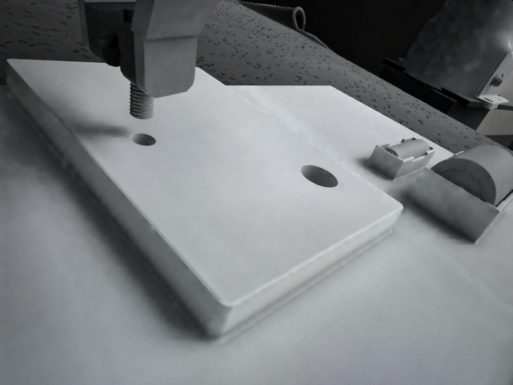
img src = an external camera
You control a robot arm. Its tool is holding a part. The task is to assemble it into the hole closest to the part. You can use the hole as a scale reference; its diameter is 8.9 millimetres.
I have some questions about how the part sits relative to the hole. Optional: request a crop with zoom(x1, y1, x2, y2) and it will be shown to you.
zoom(90, 70, 190, 170)
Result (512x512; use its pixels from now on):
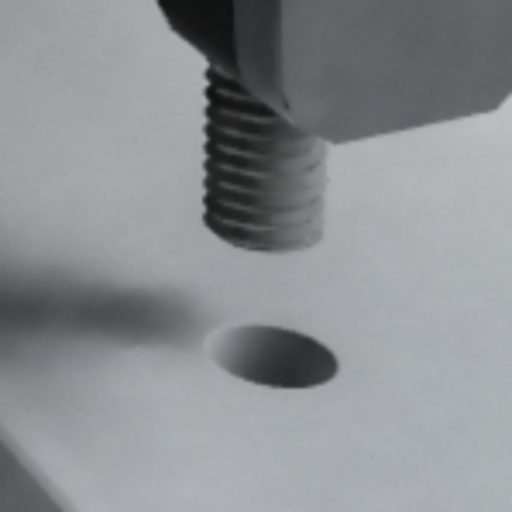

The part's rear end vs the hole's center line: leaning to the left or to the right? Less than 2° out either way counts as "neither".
left

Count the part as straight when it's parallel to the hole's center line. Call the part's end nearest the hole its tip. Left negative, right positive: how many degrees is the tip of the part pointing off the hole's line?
6.2°

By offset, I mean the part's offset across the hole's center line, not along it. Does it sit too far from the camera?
Yes.

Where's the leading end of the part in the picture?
(264, 229)

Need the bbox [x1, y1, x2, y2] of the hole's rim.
[207, 323, 336, 386]

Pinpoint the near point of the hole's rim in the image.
(268, 384)

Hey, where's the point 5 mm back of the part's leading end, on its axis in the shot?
(265, 162)

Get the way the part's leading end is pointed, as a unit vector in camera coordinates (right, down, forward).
[-0.20, 0.81, 0.55]

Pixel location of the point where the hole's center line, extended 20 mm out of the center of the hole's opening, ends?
(314, 92)

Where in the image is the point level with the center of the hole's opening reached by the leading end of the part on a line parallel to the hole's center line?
(247, 335)
